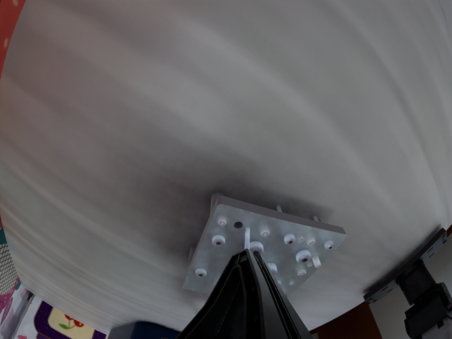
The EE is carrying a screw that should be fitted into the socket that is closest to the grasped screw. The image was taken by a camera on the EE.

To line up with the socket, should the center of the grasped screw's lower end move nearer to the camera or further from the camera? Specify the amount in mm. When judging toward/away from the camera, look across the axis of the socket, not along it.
nearer, 4 mm

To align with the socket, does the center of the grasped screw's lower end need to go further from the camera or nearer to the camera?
nearer

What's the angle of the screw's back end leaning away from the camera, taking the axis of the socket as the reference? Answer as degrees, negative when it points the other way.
5

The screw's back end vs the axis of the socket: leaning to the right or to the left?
left

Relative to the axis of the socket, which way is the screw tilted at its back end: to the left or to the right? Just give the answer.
left

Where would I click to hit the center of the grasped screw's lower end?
[247, 228]

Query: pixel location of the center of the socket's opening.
[238, 225]

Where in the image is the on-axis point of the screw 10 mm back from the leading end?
[247, 240]

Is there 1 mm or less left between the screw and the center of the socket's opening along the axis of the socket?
yes

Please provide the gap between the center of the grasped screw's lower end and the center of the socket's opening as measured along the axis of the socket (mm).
0 mm

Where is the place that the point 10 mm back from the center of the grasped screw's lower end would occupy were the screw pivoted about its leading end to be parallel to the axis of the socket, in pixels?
[249, 239]

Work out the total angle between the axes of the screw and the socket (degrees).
9 degrees
